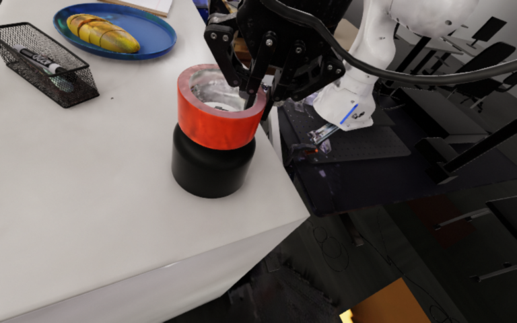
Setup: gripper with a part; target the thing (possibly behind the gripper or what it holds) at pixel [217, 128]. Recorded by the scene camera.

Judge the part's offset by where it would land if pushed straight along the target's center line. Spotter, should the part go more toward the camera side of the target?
No

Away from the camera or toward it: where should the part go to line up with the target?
Away from it

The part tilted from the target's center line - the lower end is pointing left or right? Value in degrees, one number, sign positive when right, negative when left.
0
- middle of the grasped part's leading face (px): [218, 121]
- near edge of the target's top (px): [213, 150]
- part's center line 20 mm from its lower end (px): [220, 108]
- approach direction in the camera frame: [-0.28, 0.60, 0.75]
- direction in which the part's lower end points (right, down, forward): [-0.27, 0.61, 0.74]
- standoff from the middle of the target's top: 23 mm
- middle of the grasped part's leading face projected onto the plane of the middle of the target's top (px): [216, 133]
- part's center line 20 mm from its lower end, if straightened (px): [220, 108]
